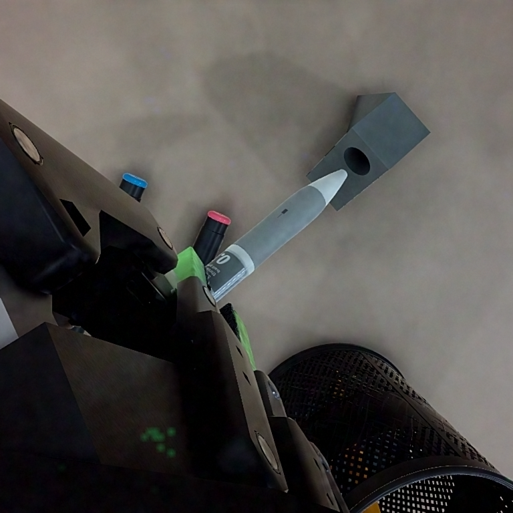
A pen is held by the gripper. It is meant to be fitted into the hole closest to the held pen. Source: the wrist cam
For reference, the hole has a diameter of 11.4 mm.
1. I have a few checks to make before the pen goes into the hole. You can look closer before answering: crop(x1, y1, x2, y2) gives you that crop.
crop(280, 120, 420, 260)
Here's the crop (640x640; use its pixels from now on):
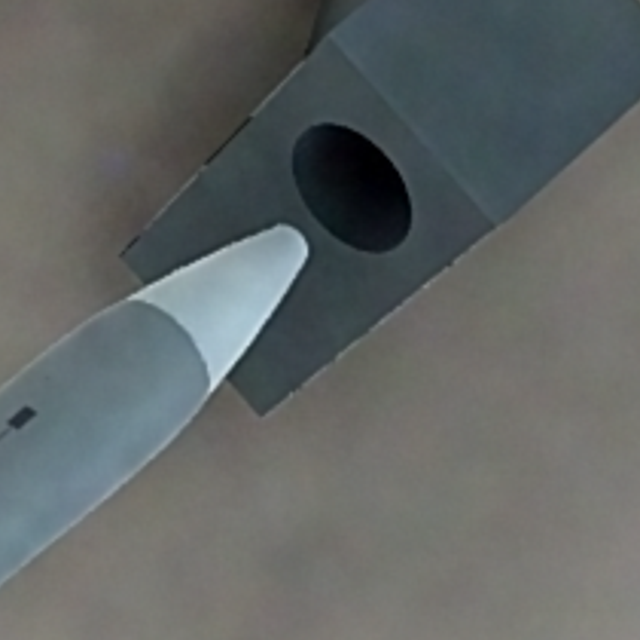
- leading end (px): x=292, y=242
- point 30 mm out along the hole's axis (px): x=93, y=410
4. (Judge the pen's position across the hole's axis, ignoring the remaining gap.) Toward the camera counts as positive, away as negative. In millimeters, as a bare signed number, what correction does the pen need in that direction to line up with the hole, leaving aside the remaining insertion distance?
3.0
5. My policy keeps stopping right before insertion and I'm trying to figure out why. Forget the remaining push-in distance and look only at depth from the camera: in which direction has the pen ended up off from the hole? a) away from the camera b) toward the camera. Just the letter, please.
a
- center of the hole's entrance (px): x=350, y=189
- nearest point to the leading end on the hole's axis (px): x=309, y=224
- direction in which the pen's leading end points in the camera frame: [0.69, -0.59, 0.42]
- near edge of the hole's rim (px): x=388, y=157
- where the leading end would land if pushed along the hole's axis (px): x=333, y=207
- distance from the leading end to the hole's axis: 3.0 mm
